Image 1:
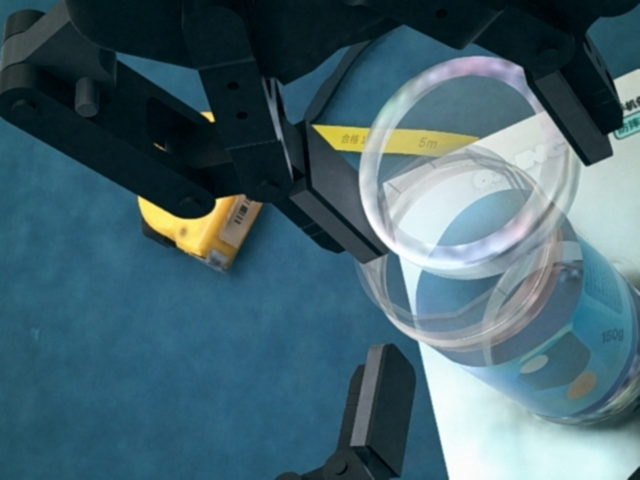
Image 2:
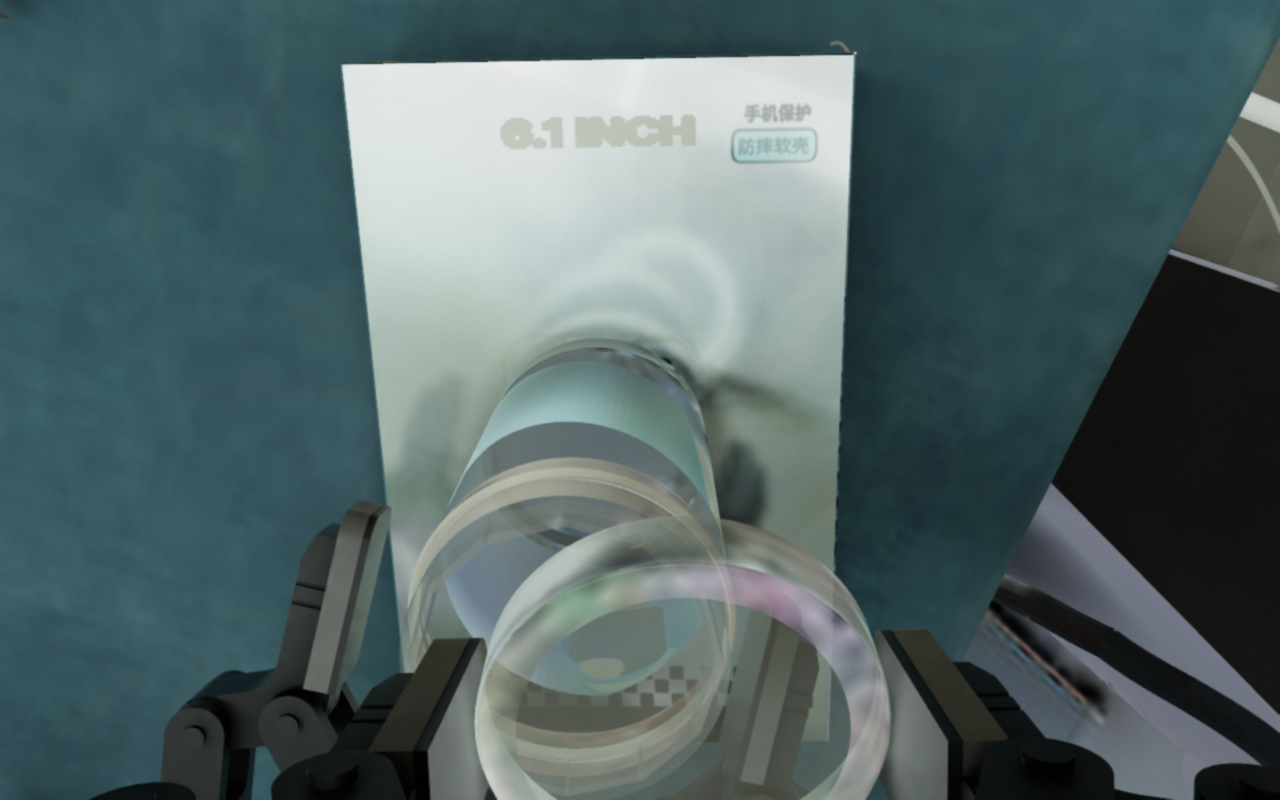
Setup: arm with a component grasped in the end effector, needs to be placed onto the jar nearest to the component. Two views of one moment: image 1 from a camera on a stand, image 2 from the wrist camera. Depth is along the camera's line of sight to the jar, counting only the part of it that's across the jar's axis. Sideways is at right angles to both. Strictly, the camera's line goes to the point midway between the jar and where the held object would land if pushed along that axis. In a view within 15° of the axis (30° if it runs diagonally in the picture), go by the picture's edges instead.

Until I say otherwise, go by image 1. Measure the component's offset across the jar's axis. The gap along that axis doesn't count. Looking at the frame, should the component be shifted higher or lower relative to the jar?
Lower
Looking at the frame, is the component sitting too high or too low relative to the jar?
Too high
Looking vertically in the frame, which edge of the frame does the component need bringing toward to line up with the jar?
The bottom edge
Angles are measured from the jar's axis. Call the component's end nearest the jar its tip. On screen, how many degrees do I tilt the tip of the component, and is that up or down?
2°, down
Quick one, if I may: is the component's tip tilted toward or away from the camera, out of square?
Away
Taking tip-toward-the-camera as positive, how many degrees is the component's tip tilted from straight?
-5 degrees
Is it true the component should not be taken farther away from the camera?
No
